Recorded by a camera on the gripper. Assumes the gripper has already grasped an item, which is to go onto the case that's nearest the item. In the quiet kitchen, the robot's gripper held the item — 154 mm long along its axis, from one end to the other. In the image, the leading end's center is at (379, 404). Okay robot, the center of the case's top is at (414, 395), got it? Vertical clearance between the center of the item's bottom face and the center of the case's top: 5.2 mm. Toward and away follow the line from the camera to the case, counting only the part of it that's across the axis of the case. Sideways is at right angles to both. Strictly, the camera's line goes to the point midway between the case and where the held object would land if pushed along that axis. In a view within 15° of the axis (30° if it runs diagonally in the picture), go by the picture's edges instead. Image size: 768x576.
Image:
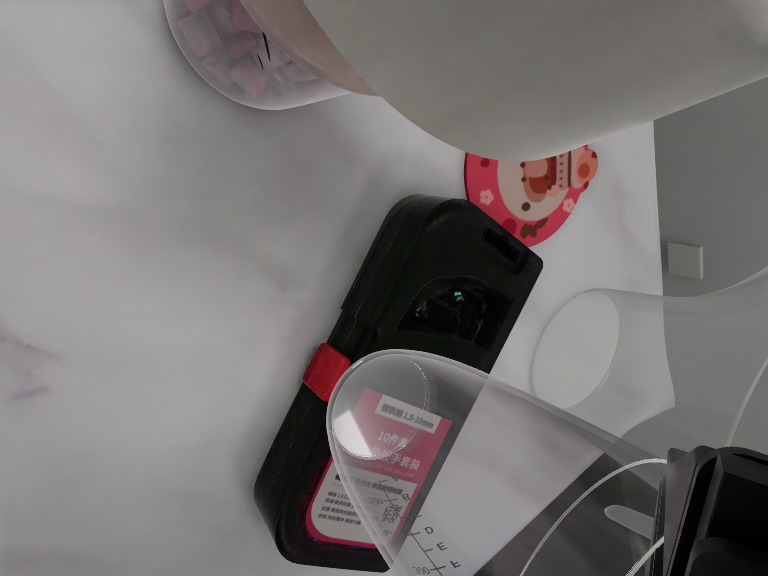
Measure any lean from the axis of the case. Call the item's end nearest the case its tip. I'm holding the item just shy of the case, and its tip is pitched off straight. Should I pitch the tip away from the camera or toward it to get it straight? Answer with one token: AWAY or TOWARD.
TOWARD
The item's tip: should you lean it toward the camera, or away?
toward
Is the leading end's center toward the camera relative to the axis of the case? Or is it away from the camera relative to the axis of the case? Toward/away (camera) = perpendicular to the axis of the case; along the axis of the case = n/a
toward
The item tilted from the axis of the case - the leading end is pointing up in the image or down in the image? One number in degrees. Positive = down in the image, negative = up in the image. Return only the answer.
0
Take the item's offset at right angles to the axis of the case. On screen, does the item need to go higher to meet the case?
Yes
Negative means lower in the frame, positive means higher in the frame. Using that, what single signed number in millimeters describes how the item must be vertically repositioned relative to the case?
+15.9 mm
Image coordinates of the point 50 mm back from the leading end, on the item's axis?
(433, 451)
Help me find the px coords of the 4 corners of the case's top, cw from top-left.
(446, 179), (547, 261), (389, 574), (246, 564)
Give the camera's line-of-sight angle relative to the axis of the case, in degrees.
44°
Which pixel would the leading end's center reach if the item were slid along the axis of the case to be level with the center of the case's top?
(375, 400)
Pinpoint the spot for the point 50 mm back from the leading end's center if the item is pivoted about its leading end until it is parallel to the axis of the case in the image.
(437, 454)
